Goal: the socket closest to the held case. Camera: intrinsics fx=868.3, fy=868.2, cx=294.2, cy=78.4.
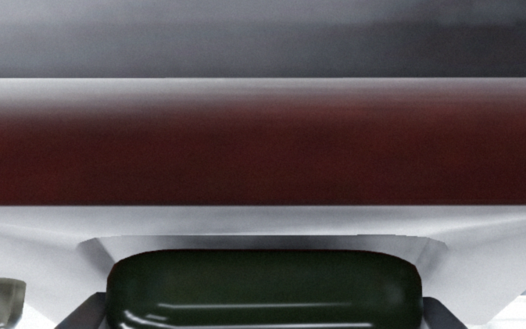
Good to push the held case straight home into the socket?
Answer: Not yet. Move the held case 6.2 mm away from the viewer. Then slide it straight in.

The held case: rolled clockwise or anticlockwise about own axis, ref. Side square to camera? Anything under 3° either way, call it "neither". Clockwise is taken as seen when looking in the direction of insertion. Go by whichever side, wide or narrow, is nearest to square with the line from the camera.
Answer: neither

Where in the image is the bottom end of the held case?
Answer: [267, 284]

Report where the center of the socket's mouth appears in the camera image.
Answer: [266, 282]

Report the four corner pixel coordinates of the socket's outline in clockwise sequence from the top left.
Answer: [59, 235], [460, 234], [408, 314], [132, 315]

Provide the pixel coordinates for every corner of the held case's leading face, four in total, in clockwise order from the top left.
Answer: [97, 245], [428, 246], [389, 312], [153, 311]

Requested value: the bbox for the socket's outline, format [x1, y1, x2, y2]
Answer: [59, 234, 460, 315]

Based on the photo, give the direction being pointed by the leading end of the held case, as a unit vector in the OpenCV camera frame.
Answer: [0.00, -0.91, 0.42]

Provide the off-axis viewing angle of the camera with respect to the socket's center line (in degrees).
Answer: 78

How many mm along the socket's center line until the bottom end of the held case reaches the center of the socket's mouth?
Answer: 1.6 mm

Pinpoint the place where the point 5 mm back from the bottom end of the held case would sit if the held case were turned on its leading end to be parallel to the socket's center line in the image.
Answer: [267, 321]

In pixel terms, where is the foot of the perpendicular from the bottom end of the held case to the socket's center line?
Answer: [266, 293]

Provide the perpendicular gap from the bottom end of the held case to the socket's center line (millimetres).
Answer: 6.2
